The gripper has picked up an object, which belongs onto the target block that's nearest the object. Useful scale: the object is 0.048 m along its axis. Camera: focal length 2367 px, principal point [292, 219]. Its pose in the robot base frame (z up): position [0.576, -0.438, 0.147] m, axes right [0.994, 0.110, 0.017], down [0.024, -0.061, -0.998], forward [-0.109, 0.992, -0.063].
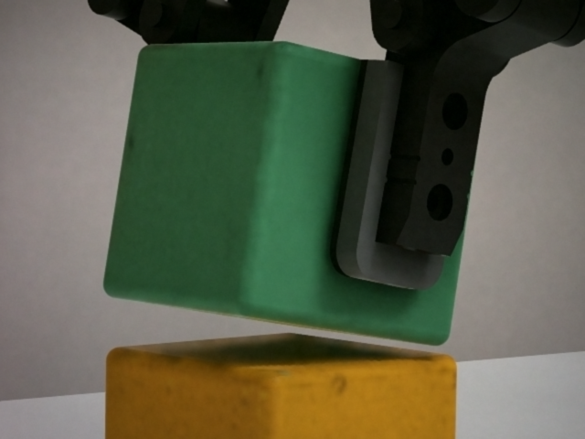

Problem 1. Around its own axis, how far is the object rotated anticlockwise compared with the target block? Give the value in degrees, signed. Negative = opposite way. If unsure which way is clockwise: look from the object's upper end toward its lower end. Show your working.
Across its lower end, its midline runs from [166, 305] to [372, 337]
Matched to the target block, that would run from [175, 306] to [363, 336]
So it's rolled about 6° clockwise
=> -6

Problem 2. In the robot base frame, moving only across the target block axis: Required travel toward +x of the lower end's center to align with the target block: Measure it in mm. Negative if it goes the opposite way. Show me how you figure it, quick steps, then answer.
Move to the right ≈ 1.7 mm, along [0.99, 0.11, 0.00]
Move further from the camera ≈ 1.4 mm, along [-0.11, 0.99, 0.00]
x: 1.7 × 0.99 + 1.4 × -0.11 = 1.5 mm
=> 1.5

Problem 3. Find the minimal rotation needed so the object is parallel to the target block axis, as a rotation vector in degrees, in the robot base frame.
[7, -7, 0]

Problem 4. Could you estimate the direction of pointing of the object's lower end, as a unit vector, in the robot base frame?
[-0.12, -0.13, -0.98]

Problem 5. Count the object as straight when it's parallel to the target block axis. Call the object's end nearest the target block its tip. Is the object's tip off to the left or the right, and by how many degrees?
The left, 8°

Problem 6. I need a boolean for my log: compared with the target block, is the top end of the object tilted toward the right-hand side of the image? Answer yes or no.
yes

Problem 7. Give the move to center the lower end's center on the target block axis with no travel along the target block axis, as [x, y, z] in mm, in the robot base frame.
[1.5, 1.6, 0.0]

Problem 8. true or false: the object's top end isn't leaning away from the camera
false

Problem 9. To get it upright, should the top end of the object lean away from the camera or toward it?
toward

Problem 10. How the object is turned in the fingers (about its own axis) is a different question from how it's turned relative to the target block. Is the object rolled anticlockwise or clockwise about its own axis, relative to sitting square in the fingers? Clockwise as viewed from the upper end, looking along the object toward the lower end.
clockwise

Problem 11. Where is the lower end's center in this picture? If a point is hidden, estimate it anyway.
[272, 321]

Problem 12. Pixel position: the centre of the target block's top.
[281, 350]

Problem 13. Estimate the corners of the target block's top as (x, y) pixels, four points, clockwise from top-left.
[103, 346], [290, 330], [460, 354], [270, 373]

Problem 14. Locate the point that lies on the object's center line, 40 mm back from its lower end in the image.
[304, 106]

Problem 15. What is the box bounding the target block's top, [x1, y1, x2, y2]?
[103, 330, 460, 373]

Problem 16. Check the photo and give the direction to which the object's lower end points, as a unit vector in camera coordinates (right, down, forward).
[-0.15, 0.99, -0.05]

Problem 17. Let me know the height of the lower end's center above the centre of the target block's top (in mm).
5.4 mm

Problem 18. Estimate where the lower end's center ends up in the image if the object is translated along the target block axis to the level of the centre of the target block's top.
[272, 351]
